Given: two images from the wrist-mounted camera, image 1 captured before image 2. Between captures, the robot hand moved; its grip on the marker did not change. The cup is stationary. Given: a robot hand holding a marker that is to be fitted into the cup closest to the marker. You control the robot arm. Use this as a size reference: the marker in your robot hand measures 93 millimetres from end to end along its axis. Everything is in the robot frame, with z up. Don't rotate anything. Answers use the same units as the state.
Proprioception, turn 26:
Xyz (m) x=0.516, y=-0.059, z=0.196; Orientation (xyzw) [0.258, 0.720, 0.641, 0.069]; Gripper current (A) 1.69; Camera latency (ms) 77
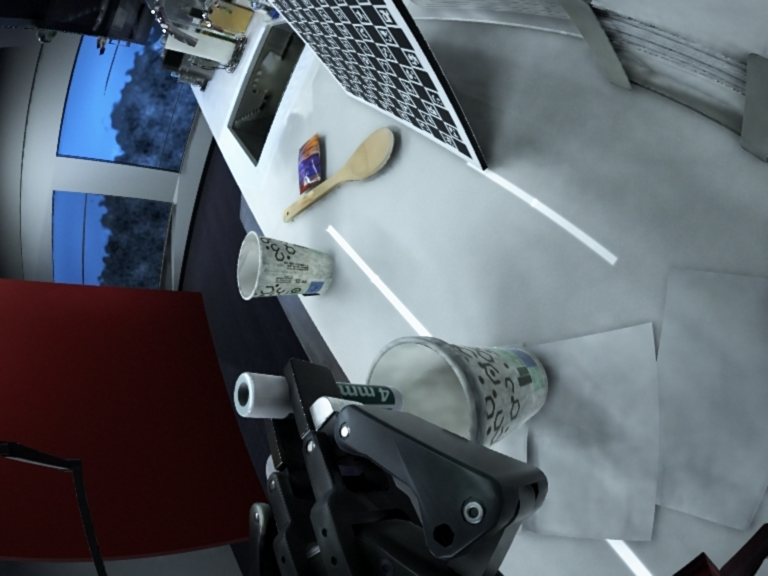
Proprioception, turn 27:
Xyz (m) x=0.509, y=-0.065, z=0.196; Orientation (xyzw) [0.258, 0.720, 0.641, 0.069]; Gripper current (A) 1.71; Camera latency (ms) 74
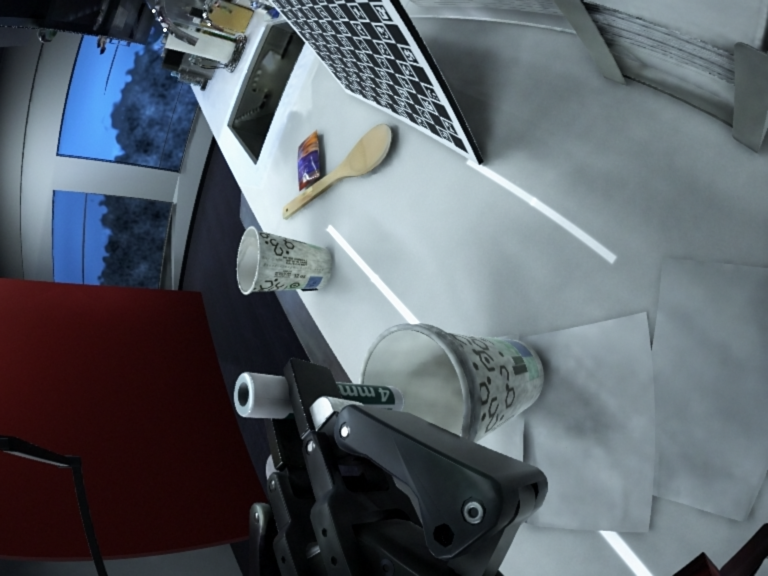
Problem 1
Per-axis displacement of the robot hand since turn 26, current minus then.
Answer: x=-0.007, y=-0.006, z=0.000
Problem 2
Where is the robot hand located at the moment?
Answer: x=0.509, y=-0.065, z=0.196
